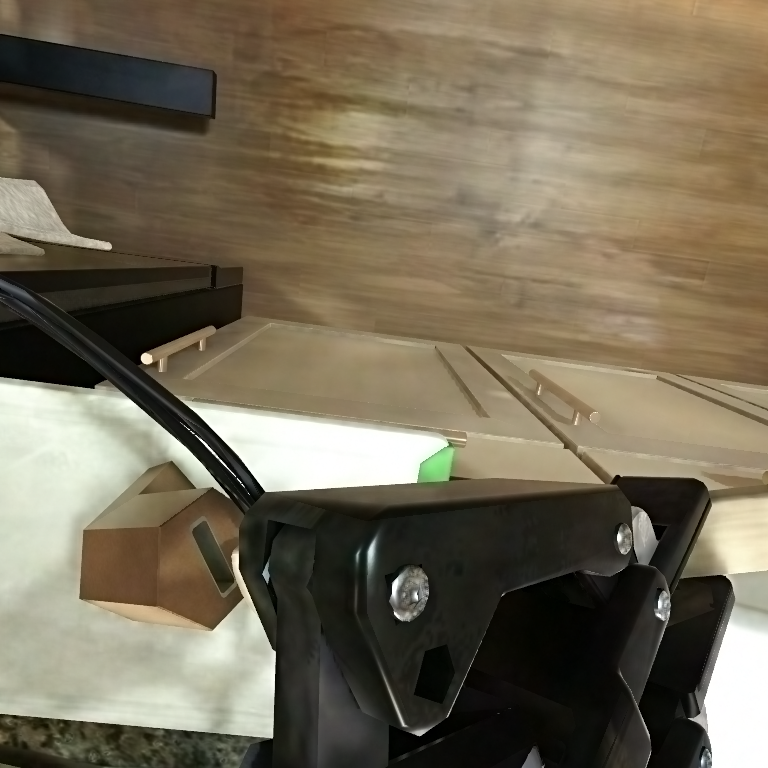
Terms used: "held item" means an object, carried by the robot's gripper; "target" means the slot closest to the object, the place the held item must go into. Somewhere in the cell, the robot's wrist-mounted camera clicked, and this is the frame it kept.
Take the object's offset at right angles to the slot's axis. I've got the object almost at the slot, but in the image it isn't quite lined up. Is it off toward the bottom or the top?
bottom

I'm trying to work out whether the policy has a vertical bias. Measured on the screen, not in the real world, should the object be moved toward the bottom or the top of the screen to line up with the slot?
Top

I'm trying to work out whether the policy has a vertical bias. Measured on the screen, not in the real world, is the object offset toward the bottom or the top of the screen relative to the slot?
Bottom

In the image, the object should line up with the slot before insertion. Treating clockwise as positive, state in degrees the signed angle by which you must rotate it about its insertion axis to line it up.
-4.2°

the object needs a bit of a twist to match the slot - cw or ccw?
ccw

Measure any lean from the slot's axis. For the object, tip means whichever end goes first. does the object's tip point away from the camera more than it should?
no

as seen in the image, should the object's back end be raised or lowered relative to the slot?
it should be lowered.

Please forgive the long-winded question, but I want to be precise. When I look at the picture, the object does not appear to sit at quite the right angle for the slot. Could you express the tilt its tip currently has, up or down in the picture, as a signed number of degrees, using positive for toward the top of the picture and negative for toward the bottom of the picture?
-6.0°

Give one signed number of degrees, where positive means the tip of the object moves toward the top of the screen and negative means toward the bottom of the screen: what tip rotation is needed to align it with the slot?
6.0

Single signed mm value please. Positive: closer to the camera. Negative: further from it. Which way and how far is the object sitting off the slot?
-4
